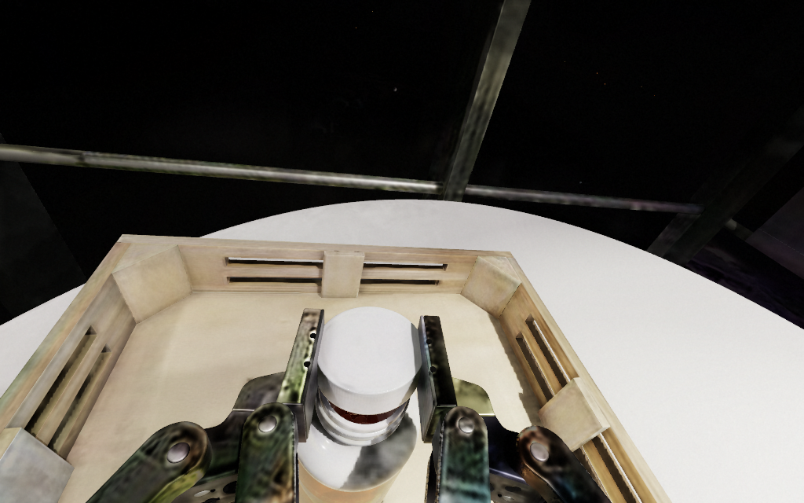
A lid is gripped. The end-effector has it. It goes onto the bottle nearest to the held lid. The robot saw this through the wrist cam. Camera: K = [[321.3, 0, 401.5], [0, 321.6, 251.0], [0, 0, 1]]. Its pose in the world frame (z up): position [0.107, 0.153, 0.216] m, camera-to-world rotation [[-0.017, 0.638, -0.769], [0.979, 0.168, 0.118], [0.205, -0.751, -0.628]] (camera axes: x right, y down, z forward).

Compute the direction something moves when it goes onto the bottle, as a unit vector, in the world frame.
[0.00, 0.00, -1.00]
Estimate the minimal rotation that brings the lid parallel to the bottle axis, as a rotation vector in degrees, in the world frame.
[-5, 7, 0]
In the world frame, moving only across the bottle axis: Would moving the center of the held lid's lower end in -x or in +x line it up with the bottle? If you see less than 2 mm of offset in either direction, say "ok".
+x
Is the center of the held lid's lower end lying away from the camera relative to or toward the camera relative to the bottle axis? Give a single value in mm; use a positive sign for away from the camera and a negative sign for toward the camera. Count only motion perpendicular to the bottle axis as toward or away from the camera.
4
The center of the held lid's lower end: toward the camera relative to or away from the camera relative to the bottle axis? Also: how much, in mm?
away, 4 mm
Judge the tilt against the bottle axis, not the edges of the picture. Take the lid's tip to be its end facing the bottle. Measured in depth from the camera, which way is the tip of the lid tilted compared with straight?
Toward the camera
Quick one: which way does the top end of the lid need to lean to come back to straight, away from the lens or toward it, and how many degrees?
Toward the lens, 5.8°
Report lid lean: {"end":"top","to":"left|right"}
{"end":"top","to":"left"}
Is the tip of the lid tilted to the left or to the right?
The tip is tilted to the right.
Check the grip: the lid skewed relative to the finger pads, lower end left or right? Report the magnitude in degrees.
right, 0.4°
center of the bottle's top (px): (365, 380)
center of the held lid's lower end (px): (369, 364)
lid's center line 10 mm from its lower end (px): (370, 346)
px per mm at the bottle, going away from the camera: 2.5
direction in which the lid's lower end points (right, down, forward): [-0.11, 0.83, 0.54]
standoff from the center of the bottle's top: 6 mm
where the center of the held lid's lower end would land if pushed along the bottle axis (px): (367, 371)
